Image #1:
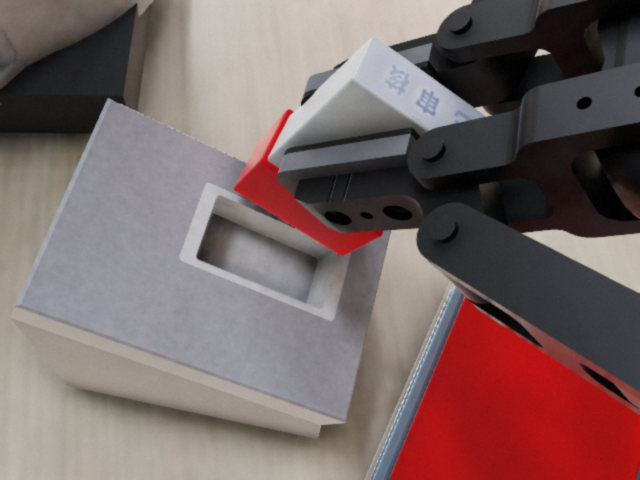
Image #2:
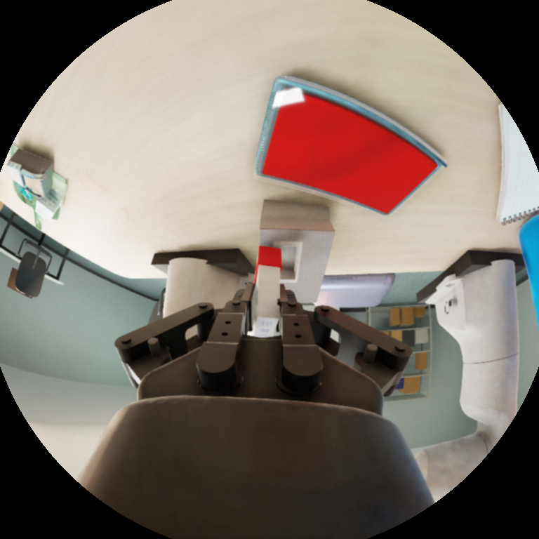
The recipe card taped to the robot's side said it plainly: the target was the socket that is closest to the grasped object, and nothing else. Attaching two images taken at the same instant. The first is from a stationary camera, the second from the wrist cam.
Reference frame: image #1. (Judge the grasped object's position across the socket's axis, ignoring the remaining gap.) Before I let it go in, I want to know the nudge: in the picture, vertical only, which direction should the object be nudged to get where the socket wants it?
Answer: Down
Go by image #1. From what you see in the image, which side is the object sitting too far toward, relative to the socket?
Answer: The right
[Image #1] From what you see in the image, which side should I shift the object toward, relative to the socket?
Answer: The left
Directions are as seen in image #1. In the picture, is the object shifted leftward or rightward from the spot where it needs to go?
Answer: It's shifted rightward.
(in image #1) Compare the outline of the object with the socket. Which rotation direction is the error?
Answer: Clockwise
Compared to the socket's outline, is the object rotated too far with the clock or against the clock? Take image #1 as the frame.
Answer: with
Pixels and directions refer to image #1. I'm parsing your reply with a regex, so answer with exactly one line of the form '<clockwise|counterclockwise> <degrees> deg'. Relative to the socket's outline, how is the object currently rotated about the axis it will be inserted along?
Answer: clockwise 9 deg
